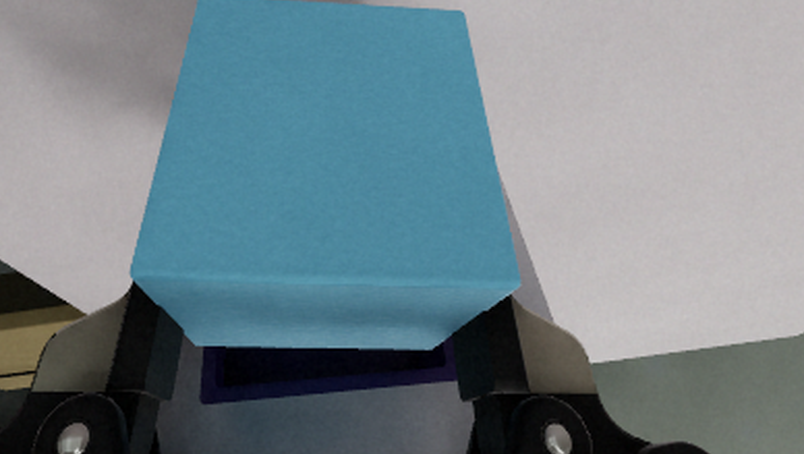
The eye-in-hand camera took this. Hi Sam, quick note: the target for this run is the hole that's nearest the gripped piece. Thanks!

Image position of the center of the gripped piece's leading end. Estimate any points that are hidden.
(318, 229)
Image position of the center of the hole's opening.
(325, 260)
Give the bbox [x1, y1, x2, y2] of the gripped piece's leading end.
[192, 133, 434, 350]
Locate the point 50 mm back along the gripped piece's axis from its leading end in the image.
(329, 140)
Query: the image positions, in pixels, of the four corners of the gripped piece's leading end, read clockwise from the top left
(227, 133), (413, 141), (434, 350), (192, 346)
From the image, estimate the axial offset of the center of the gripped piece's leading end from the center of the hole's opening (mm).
14.1 mm
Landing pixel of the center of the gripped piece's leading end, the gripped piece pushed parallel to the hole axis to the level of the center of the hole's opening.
(315, 250)
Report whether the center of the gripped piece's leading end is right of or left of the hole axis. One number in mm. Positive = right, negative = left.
-3.6
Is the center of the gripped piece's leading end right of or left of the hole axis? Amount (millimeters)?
Left, 3.6 mm
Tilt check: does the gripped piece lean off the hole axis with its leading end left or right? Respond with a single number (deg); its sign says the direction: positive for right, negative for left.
+0.7
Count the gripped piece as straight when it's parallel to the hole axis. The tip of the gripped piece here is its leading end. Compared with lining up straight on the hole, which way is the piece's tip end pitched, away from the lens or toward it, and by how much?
Away from the lens, 5.9°
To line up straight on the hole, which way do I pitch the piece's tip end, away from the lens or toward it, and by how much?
Toward the lens, 5.9°
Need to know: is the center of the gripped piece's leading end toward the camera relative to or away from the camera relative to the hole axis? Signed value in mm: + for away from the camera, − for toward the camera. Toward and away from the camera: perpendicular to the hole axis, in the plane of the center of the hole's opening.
+2.6
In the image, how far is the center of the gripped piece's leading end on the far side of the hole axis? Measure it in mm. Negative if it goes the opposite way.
+2.6
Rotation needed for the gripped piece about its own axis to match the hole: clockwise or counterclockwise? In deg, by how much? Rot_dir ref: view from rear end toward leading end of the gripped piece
Counterclockwise, 5.3 degrees
